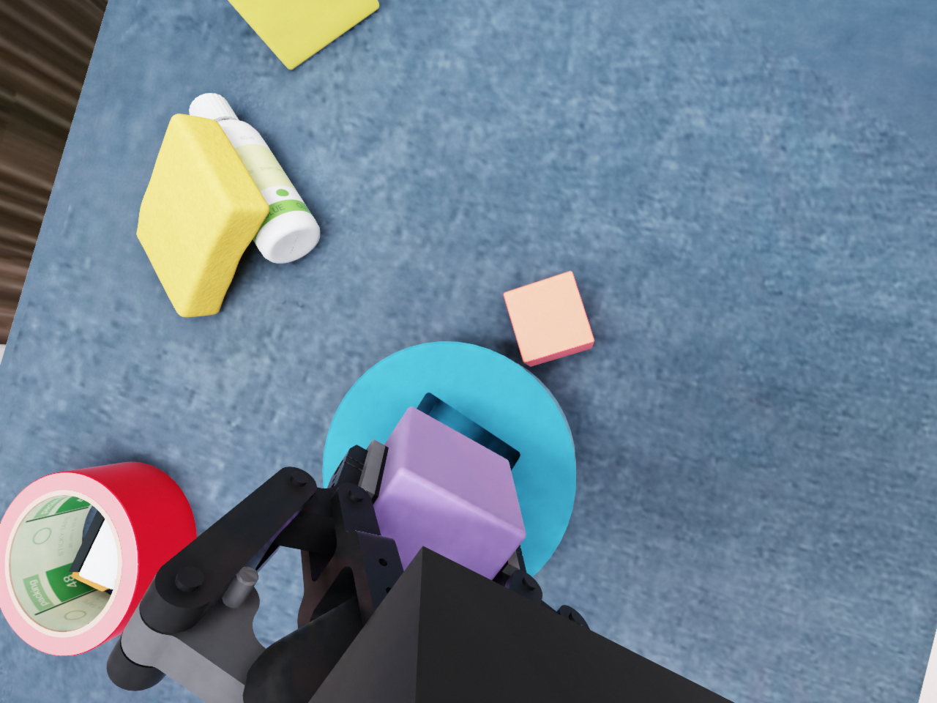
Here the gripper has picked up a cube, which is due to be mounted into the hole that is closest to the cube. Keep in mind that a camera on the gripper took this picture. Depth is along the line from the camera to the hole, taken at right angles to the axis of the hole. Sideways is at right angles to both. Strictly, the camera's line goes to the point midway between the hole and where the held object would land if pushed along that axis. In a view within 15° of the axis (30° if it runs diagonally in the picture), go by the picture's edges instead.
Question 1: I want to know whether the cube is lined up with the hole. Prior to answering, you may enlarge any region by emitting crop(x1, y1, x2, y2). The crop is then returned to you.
crop(300, 373, 630, 703)
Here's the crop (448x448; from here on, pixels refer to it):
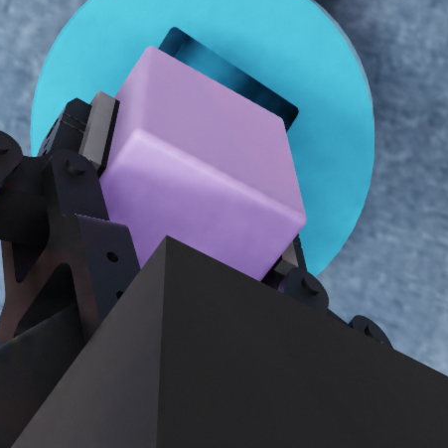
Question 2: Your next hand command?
Swing the cube's rear end 26° up in the image, pivoting on its leading end. Roll it 2° counterclockwise, as seen from its rear end. Then slide it straight in.
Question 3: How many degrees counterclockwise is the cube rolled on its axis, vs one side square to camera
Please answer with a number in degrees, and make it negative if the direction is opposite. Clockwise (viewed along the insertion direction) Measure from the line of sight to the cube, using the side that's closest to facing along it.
-29
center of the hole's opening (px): (193, 133)
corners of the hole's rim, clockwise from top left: (172, 24), (301, 109), (214, 247), (91, 156)
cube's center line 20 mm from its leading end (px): (172, 180)
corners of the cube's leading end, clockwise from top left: (149, 41), (284, 117), (197, 235), (65, 169)
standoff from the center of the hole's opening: 27.1 mm
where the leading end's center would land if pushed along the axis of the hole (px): (195, 131)
